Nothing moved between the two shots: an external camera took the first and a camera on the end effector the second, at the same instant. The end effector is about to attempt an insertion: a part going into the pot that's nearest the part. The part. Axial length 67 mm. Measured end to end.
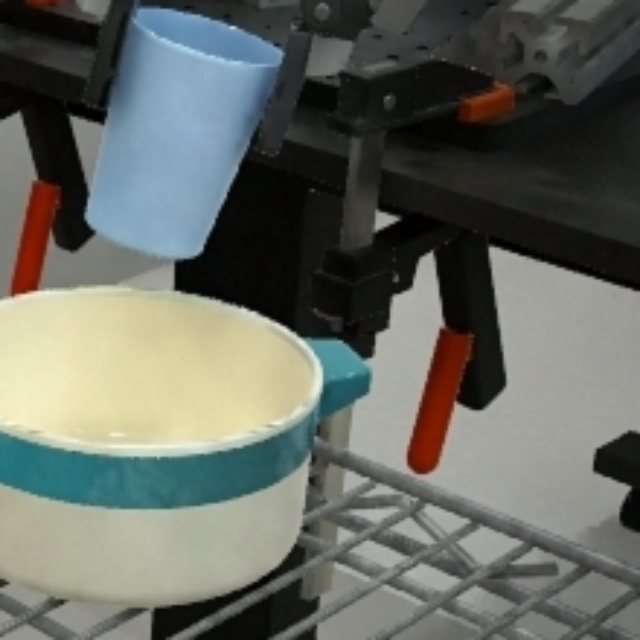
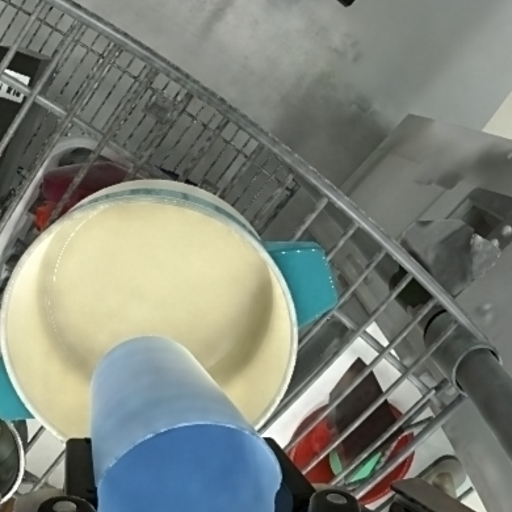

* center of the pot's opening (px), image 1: [125, 360]
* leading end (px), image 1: [142, 235]
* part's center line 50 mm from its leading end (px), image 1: [191, 87]
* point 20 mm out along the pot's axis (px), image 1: [128, 302]
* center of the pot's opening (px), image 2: [146, 348]
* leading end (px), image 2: [145, 385]
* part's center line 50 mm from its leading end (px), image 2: [175, 469]
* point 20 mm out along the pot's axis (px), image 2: [142, 371]
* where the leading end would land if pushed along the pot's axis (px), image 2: [152, 334]
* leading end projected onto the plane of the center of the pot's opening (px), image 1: [135, 353]

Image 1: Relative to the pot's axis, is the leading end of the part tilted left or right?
left

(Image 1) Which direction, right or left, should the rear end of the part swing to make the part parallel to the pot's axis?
left

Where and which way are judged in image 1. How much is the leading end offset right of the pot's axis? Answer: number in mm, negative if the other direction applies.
3

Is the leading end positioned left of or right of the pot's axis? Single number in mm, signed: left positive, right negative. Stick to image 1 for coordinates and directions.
-3

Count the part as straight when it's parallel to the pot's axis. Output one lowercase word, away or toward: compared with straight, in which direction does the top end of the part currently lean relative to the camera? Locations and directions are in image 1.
away

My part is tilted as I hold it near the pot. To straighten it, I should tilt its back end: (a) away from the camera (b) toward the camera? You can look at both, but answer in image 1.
b

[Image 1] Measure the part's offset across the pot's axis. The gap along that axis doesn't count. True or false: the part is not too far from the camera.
False

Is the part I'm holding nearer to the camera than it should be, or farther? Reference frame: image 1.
It's farther than it should be.
